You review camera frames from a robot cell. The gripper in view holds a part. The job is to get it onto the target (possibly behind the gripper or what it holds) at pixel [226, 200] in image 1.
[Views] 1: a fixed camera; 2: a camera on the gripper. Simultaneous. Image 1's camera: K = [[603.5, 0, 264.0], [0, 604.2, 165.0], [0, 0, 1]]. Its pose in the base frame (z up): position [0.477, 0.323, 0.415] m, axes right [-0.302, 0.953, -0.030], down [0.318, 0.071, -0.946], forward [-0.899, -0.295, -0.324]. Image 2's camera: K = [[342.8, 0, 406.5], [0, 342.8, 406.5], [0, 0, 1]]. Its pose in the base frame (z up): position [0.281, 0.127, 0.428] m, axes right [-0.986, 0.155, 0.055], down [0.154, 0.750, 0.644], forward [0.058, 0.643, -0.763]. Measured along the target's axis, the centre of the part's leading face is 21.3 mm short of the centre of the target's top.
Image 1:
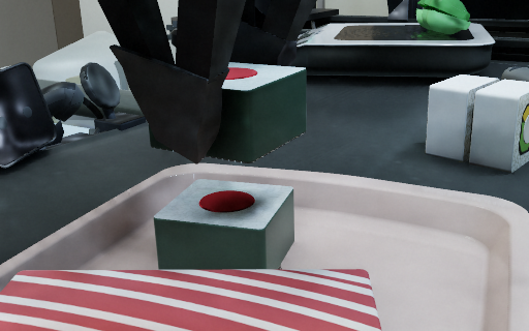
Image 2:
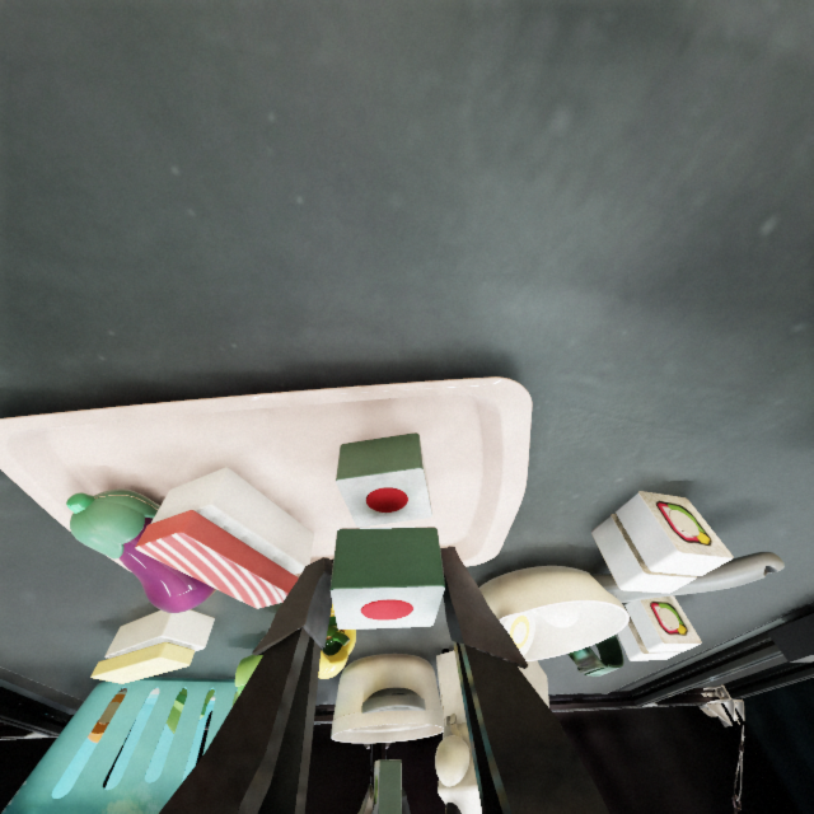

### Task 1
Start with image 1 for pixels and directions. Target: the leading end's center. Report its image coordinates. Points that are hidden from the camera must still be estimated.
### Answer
(230, 139)
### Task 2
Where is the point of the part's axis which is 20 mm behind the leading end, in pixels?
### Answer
(227, 77)
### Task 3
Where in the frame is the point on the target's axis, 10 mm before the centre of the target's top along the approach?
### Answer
(225, 172)
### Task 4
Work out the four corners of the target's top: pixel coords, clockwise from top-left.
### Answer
(150, 217), (197, 177), (295, 185), (263, 229)
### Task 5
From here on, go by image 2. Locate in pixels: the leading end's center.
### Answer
(386, 551)
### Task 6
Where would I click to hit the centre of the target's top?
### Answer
(387, 501)
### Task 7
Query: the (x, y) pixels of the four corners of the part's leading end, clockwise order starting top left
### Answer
(336, 527), (438, 525), (428, 571), (342, 573)
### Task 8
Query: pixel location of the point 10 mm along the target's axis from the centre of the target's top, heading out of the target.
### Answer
(387, 521)
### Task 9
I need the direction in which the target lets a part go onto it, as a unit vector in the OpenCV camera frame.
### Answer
[-0.06, -0.64, 0.76]
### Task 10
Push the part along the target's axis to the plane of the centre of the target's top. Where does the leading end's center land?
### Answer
(386, 505)
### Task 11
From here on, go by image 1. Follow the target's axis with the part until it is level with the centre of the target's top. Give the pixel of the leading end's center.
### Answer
(233, 202)
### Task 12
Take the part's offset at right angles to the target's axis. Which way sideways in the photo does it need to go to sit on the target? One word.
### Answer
left
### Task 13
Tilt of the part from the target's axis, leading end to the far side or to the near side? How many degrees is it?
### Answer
far side, 0.4°
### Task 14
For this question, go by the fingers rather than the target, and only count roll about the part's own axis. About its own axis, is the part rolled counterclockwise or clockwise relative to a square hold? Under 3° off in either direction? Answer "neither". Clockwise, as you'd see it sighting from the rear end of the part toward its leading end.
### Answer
clockwise
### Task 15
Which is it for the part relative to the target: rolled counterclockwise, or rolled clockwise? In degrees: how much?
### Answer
clockwise, 12.4°
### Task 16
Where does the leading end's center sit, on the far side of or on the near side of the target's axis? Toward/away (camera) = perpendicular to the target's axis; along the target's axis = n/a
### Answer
near side
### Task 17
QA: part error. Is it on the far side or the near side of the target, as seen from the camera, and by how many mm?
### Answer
Near side, 2 mm
